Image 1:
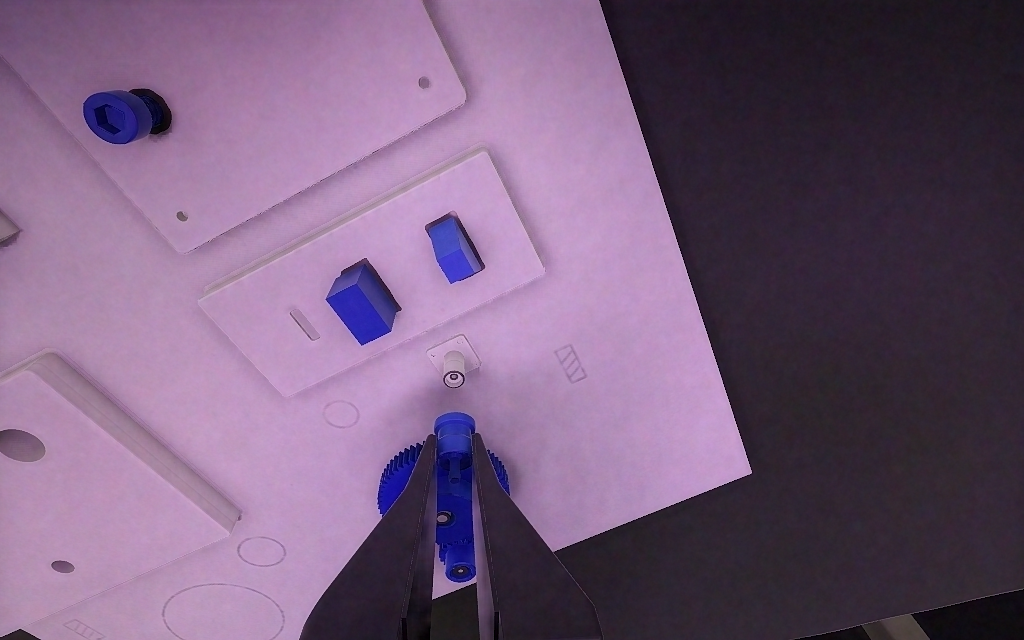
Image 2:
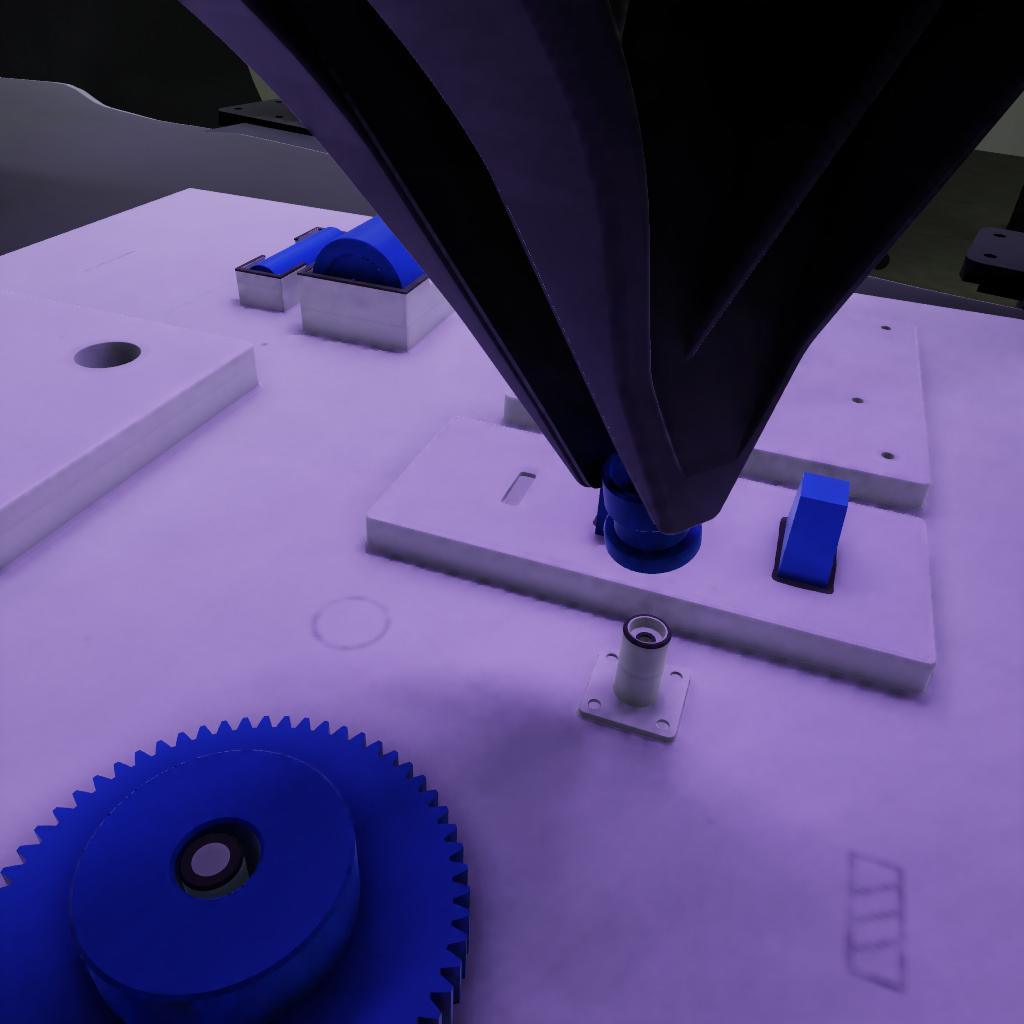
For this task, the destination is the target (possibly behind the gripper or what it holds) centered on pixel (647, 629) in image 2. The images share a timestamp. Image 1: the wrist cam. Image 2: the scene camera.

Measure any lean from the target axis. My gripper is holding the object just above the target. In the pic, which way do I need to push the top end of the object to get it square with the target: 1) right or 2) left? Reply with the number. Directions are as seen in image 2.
1
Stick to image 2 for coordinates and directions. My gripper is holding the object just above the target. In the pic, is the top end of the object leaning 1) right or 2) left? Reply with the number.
2
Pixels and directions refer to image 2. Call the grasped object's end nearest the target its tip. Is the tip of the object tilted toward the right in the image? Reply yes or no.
yes
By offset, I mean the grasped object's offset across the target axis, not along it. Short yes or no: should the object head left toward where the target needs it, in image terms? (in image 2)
No
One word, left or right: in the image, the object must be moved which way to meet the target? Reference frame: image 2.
right
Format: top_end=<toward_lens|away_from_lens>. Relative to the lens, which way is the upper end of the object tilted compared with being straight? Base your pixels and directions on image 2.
top_end=toward_lens
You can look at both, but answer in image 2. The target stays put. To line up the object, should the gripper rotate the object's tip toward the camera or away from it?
Rotate the tip 13° toward the camera.
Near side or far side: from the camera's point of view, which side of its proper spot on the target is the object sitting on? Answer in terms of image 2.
Near side
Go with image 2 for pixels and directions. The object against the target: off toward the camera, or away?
toward the camera
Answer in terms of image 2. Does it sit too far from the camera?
No.
